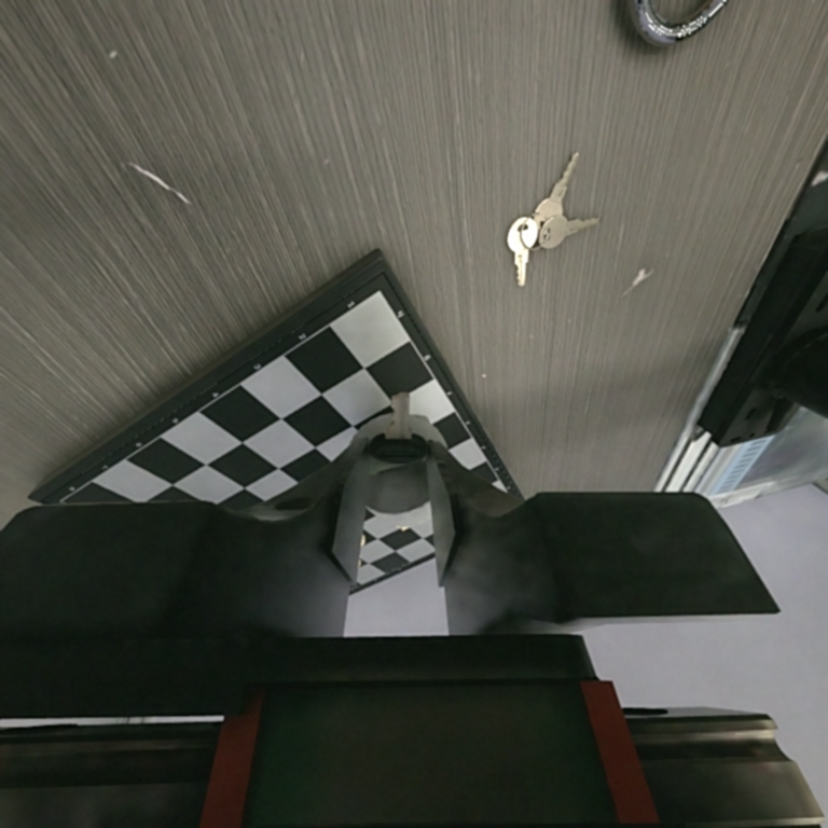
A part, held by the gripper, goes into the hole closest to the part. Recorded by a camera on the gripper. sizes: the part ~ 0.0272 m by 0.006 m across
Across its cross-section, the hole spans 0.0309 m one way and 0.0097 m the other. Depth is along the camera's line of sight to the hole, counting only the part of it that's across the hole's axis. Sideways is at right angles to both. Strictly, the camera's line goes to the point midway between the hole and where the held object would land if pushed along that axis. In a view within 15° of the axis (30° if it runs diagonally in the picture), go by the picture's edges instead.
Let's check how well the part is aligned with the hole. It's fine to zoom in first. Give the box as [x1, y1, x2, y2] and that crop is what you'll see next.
[310, 370, 440, 500]
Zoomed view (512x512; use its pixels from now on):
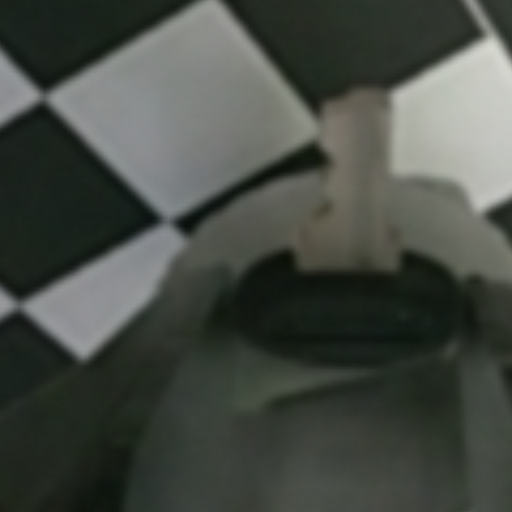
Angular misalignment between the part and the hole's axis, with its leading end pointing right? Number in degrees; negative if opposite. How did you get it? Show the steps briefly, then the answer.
Leading end at [347, 347]
50 mm back along its center line: [348, 173]
If it were straight, that would be at [277, 175]
The difference has a component of 66.6 px right
At about 11.04 px/mm, that's 66.6 / 11.04 = 6.0 mm
Its back end leans asin(6.0 / 50) = 7° that way, so its leading end points left
Answer: -7
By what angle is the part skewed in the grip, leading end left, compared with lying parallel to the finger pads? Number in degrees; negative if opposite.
1
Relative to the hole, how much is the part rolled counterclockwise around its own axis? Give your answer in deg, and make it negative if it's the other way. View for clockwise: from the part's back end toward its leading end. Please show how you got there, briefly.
Across its leading end, its midline runs from [281, 346] to [413, 347]
Matched to the hole, that would run from [282, 359] to [412, 335]
So it's rolled about 11° clockwise
Answer: -11
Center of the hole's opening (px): [337, 353]
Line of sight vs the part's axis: 18°
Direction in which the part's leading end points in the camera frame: [-0.05, 0.44, 0.89]
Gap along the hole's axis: 1.7 mm
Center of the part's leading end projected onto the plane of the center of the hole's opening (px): [349, 351]
